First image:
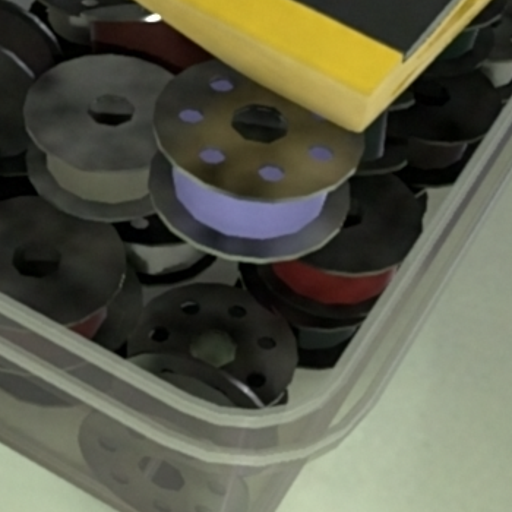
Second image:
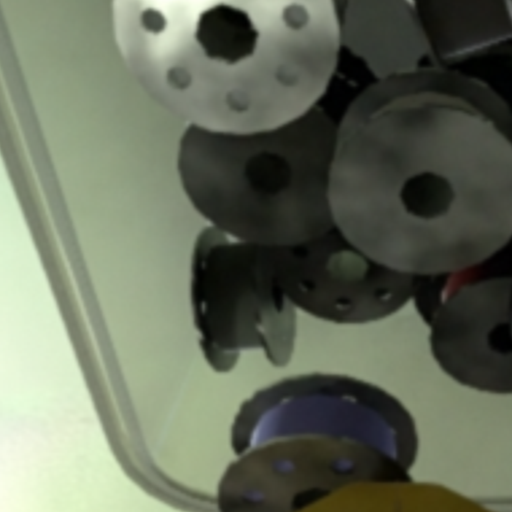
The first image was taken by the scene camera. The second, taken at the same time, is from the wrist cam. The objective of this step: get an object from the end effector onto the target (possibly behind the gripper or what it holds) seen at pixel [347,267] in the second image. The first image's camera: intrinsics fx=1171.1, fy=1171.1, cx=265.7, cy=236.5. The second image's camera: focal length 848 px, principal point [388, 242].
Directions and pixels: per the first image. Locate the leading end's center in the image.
[249, 187]
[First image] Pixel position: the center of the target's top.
[213, 347]
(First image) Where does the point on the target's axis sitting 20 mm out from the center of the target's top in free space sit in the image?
[229, 237]
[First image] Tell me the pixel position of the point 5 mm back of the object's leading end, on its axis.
[255, 151]
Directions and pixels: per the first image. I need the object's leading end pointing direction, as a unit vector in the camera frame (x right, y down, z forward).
[-0.13, 0.68, 0.72]
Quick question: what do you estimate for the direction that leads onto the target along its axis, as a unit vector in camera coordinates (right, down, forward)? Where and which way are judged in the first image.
[-0.12, 0.67, 0.73]
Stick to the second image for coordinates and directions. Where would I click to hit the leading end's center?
[325, 439]
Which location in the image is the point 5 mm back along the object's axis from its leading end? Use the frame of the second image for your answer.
[321, 476]
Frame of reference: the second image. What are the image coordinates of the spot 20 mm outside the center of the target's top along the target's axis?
[334, 371]
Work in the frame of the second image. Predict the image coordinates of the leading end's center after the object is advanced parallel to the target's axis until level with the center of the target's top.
[344, 276]
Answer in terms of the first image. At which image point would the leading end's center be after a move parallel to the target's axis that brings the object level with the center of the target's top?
[222, 356]
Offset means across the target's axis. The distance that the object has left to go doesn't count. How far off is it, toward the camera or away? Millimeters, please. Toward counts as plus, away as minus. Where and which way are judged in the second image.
-1.6 mm
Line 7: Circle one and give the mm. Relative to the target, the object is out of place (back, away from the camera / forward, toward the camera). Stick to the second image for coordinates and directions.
Back, away from the camera, 1.6 mm
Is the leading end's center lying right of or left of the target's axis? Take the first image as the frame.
right
